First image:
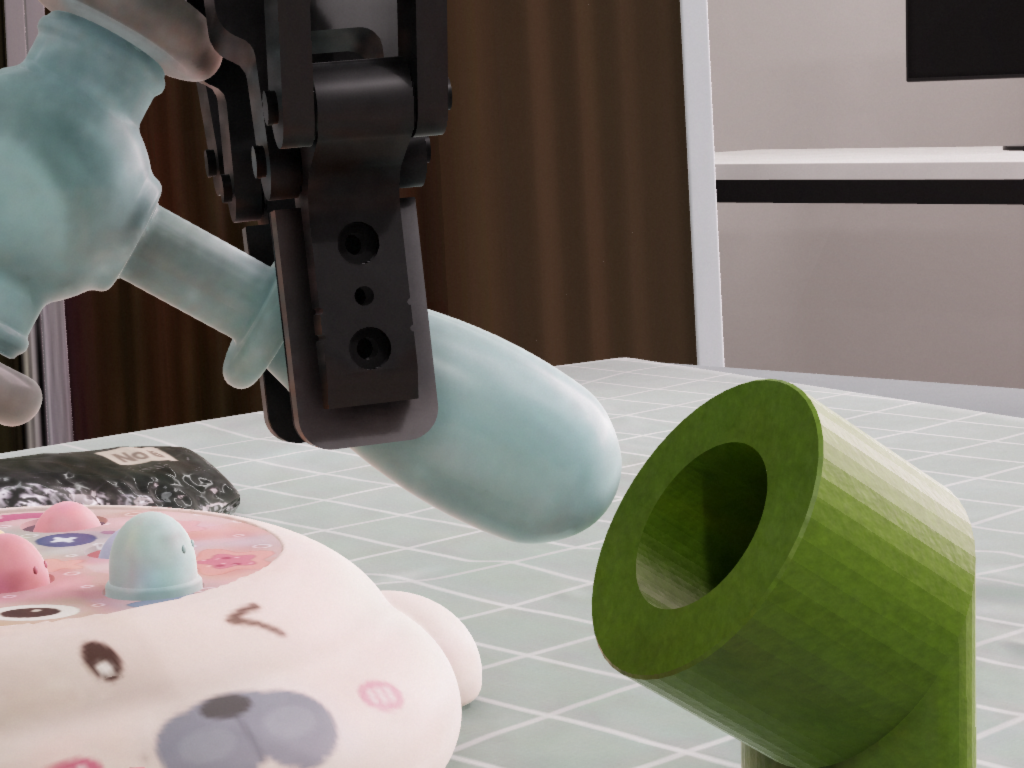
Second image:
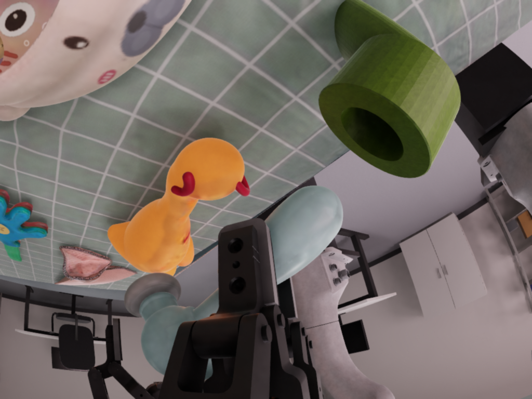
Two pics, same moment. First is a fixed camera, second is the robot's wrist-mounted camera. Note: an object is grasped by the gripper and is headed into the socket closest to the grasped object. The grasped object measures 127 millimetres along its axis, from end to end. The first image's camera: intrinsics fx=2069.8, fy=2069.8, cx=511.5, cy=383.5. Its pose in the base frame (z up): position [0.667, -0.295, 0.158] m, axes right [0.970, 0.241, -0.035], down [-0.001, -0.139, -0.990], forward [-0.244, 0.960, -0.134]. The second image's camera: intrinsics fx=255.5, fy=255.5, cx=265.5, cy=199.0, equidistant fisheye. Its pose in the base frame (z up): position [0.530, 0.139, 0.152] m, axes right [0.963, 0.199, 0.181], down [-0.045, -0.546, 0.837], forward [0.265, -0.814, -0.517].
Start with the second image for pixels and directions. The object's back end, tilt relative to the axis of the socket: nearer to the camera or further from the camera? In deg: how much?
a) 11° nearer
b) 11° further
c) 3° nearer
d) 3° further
a

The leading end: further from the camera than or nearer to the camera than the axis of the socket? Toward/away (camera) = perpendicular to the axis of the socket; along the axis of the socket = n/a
Further

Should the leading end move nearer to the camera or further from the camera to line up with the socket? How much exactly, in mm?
Nearer, 20.0 mm

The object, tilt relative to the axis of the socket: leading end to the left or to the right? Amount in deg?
Right, 7°
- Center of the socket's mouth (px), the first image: (700, 524)
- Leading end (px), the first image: (609, 499)
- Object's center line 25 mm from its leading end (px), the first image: (482, 430)
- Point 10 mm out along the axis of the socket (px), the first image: (659, 499)
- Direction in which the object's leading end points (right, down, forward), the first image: [0.86, 0.47, 0.21]
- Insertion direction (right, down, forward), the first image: [0.77, 0.48, 0.42]
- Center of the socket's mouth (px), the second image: (371, 135)
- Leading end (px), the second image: (333, 195)
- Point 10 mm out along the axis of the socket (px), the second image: (360, 151)
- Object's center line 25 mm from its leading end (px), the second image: (300, 229)
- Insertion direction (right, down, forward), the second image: [0.62, -0.78, 0.04]
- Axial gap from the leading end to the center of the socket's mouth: 29.5 mm
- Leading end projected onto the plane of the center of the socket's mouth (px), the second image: (365, 152)
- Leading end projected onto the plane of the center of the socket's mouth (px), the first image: (735, 576)

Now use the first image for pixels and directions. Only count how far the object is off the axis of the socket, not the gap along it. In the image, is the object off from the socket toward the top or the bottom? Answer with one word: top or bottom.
bottom

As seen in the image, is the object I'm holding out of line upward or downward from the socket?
downward
